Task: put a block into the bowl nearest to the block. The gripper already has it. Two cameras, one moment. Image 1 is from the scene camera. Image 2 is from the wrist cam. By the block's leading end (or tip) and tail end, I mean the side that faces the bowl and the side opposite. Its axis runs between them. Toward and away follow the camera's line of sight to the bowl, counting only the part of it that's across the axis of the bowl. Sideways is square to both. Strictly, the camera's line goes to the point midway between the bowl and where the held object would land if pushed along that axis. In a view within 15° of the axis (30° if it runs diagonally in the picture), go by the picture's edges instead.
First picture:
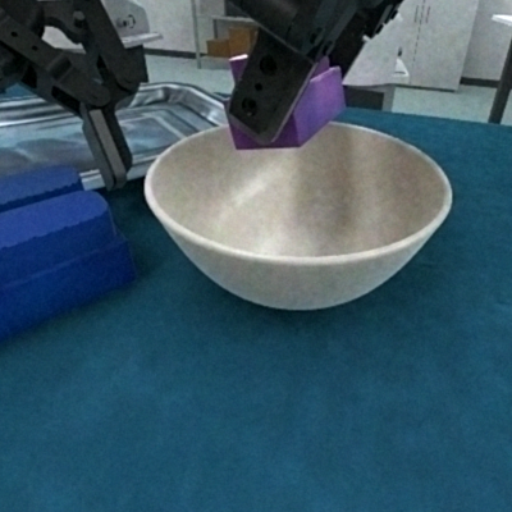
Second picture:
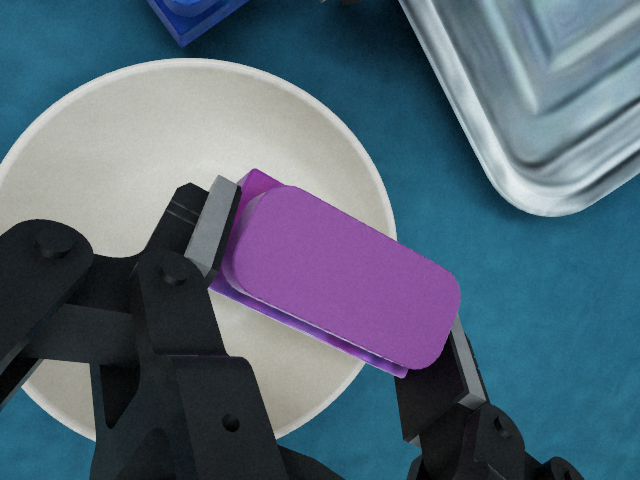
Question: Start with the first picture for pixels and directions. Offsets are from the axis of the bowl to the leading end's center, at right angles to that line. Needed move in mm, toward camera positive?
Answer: 28.3 mm
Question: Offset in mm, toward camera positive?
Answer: -28.3 mm
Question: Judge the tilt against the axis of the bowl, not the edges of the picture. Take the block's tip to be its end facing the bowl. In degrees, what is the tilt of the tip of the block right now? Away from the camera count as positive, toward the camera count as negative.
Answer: -6°
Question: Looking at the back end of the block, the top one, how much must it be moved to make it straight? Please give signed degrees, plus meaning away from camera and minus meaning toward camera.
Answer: -6°
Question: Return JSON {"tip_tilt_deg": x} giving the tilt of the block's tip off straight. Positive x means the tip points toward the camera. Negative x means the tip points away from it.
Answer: {"tip_tilt_deg": 6}
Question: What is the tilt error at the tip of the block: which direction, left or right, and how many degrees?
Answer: Right, 13°
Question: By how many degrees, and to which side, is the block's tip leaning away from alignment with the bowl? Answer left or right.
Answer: 13 degrees, right
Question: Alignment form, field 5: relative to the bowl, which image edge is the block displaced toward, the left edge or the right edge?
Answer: Left edge
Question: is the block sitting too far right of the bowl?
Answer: no
